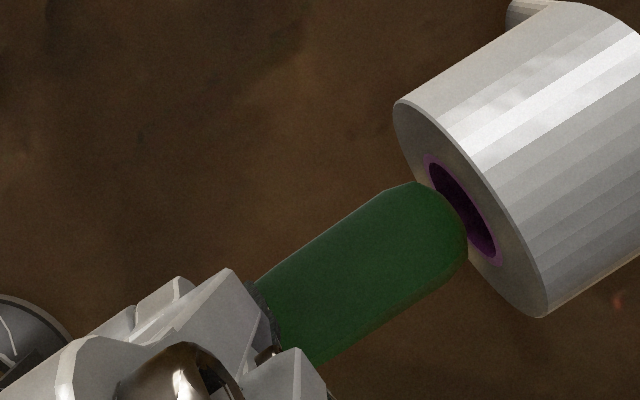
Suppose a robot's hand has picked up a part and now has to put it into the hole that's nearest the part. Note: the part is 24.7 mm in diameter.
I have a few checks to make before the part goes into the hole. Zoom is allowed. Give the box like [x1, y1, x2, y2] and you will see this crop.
[240, 50, 560, 370]
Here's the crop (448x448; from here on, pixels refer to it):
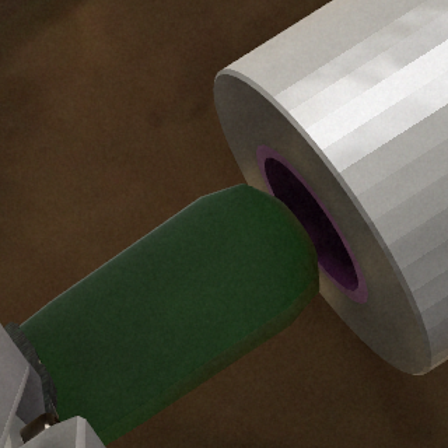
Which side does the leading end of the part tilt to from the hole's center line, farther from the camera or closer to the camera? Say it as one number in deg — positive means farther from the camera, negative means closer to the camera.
0
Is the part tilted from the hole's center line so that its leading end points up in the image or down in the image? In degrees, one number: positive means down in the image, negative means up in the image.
-1
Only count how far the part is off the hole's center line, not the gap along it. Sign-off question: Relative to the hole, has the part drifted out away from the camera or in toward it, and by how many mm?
In toward the camera, 1.6 mm
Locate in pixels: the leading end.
(295, 228)
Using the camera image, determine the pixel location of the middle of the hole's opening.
(309, 224)
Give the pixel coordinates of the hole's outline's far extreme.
(295, 232)
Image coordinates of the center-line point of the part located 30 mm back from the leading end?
(139, 330)
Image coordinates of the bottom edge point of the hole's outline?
(354, 291)
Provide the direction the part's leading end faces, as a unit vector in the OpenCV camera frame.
[0.84, -0.54, 0.03]
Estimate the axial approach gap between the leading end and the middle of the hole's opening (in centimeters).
0.25 cm
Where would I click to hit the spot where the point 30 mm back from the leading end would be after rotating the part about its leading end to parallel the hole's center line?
(138, 328)
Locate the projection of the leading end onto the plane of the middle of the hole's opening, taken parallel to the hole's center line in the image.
(309, 219)
